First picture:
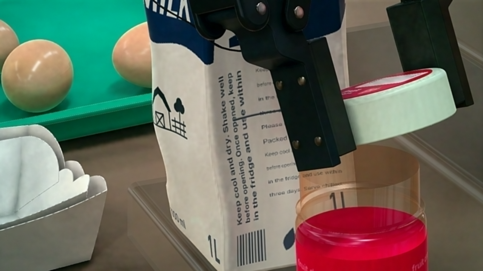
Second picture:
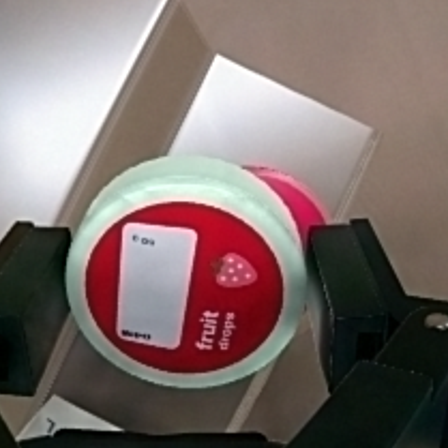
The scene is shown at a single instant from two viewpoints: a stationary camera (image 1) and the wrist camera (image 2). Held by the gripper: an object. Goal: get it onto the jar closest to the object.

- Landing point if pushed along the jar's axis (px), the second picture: (190, 255)
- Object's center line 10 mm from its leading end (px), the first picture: (382, 104)
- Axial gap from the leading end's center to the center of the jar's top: 10.9 mm
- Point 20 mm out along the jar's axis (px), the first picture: (356, 118)
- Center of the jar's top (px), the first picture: (358, 165)
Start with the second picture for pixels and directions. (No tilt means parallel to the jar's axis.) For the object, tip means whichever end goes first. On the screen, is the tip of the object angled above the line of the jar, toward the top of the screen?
Yes
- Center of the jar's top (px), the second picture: (253, 262)
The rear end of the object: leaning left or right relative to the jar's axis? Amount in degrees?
1° left
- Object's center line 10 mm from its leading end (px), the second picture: (186, 278)
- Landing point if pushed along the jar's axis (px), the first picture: (389, 154)
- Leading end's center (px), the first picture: (388, 128)
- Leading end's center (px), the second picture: (189, 260)
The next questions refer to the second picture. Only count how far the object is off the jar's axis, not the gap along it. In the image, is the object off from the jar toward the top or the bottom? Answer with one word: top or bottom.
top
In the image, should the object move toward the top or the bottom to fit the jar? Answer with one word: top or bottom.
bottom
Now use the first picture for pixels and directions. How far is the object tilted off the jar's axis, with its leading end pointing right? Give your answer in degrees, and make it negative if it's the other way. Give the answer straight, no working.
13
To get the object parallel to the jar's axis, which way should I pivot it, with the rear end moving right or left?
Right
